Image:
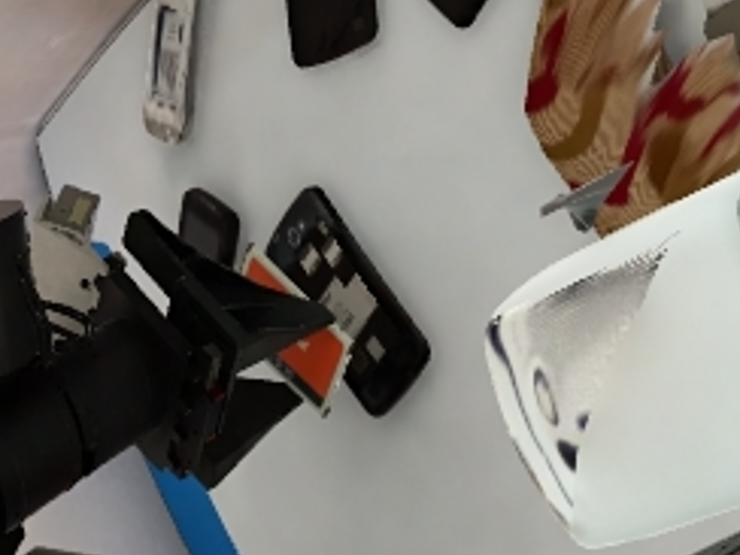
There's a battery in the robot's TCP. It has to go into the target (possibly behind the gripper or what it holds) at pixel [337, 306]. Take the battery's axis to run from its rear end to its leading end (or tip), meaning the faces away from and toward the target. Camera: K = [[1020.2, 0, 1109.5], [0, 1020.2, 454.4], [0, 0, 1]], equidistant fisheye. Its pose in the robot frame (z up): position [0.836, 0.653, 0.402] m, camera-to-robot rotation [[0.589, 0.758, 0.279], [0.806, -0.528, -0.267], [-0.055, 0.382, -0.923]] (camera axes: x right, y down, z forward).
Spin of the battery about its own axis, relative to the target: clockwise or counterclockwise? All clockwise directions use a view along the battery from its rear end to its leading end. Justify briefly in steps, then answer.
Across its leading end, its midline runs from (239, 281) to (341, 380)
Matched to the target, that would run from (244, 270) to (335, 390)
So it's rolled about 11° counterclockwise
So: Counterclockwise

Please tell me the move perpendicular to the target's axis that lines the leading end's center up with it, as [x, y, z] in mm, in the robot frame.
[-2.8, -3.4, 0.0]

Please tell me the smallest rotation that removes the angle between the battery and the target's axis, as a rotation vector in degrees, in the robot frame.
[0, -5, 0]

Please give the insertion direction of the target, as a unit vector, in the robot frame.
[0.00, 0.00, -1.00]
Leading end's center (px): (288, 330)
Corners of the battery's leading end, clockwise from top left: (252, 242), (356, 342), (327, 416), (228, 319)
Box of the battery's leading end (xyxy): [228, 242, 356, 416]
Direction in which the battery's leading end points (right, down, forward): [0.00, -0.44, 0.90]
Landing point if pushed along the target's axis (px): (342, 306)
